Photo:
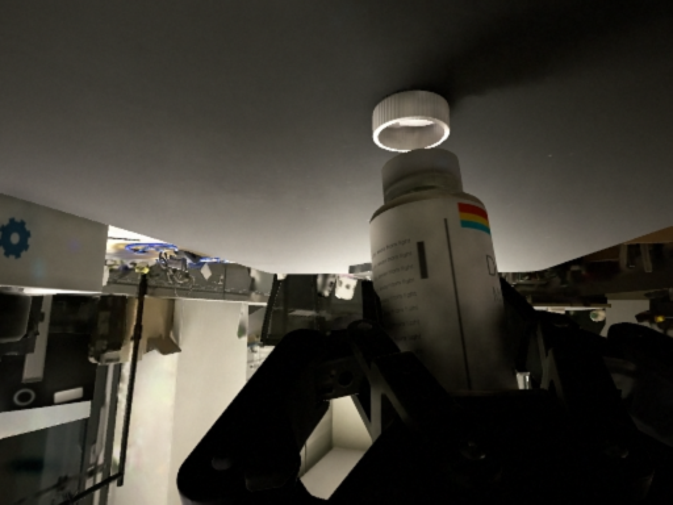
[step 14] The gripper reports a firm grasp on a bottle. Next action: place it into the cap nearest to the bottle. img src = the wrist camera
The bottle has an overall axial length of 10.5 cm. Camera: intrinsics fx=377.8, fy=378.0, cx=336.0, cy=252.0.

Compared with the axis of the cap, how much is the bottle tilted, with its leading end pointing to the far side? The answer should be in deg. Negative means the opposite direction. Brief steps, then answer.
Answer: If it were straight, the bottle would be seen about 69° from end-on
It's seen about 61° from end-on
Its tail end leans 69 - 61 = 8° to the near side, so its leading end points to the far side
So: 8
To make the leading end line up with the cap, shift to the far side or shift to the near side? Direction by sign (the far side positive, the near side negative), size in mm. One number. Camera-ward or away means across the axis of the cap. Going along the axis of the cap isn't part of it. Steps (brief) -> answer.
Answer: Leading end at (419, 169), cap at (410, 136)
Gap along the axis ≈ 27.1 mm
Pushed straight in, it lands at (417, 114)
Its miss has a component of 20.6 px to the near side
Scale that way ≈ 0.96 px/mm
Offset = 20.6 / 0.96 = 21.5 mm
So: 21.5
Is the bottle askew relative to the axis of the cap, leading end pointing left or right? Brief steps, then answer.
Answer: Leading end at (419, 169)
50 mm back along its center line: (432, 274)
If it were straight, that would be at (421, 277)
The difference has a component of 10.4 px right
At about 2.39 px/mm, that's 10.4 / 2.39 = 4.4 mm
Its tail end leans asin(4.4 / 50) = 5° that way, so its leading end points left
So: Left
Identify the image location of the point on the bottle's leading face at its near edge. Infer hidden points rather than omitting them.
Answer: (418, 148)
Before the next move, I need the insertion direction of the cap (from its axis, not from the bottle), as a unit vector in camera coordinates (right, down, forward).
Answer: [0.01, -0.99, 0.16]
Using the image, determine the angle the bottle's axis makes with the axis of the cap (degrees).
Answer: 9
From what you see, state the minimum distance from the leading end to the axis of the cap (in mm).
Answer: 21.7
